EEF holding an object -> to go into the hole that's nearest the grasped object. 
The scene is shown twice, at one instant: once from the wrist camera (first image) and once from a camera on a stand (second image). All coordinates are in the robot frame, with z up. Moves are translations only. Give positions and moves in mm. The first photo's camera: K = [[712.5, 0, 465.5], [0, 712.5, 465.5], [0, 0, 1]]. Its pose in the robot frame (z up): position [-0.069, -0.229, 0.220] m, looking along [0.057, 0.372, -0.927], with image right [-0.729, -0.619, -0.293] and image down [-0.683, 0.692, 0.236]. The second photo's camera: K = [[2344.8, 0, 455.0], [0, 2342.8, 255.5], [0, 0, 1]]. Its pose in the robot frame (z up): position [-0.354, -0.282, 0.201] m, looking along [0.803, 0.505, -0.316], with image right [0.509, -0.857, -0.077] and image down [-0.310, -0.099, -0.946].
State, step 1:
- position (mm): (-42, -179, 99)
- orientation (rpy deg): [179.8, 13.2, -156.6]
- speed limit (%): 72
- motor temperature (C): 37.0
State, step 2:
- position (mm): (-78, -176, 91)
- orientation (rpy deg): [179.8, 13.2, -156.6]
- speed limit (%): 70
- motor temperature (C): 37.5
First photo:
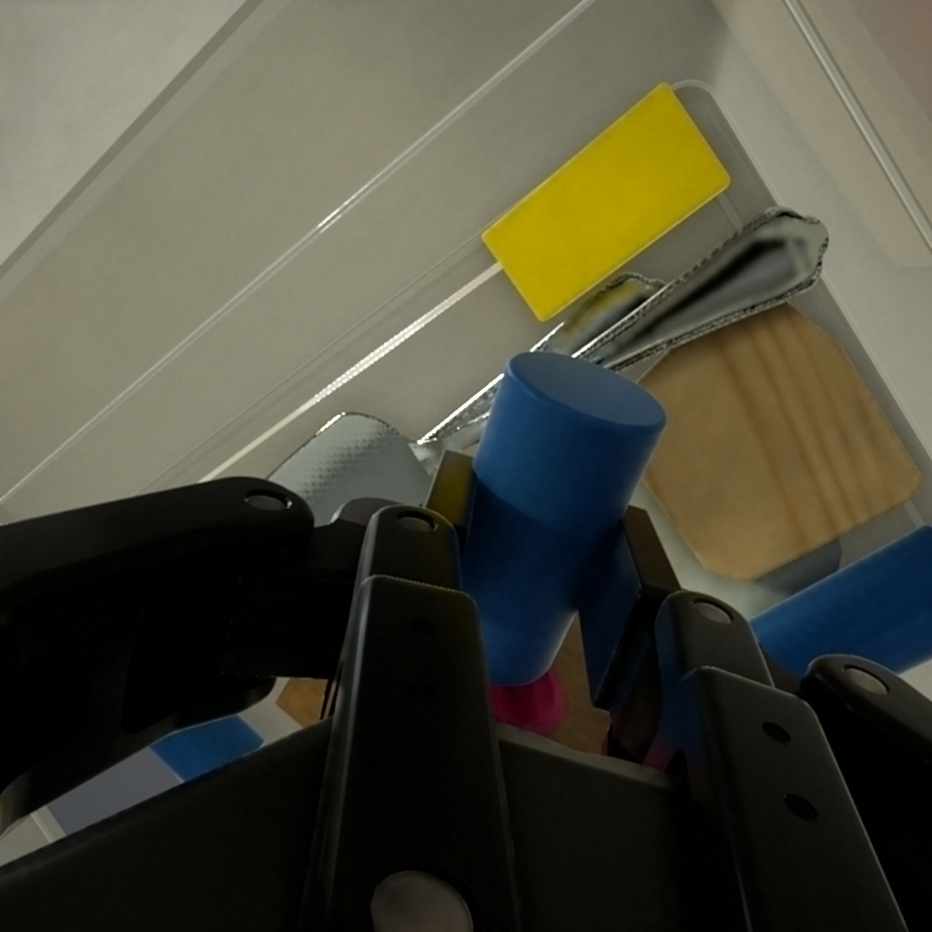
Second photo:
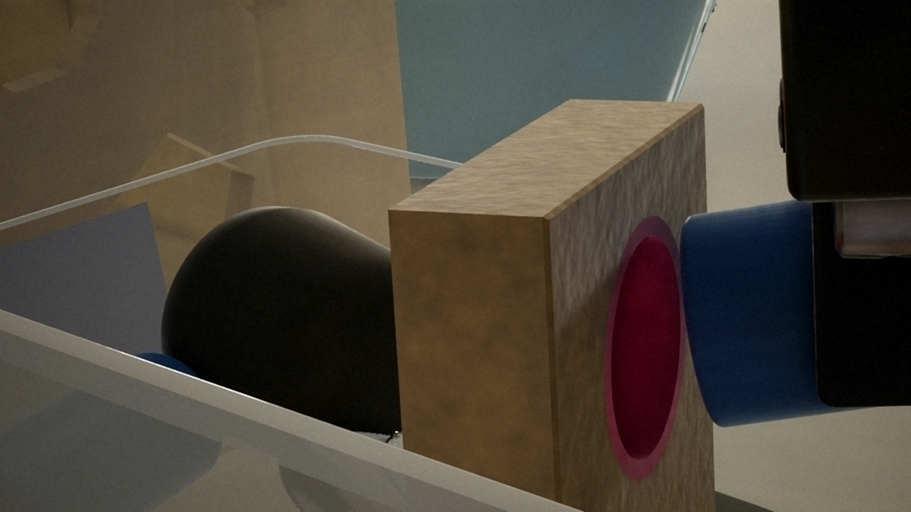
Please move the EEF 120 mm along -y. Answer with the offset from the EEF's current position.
(0, -120, 0)
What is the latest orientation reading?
[179.8, 13.2, -156.6]
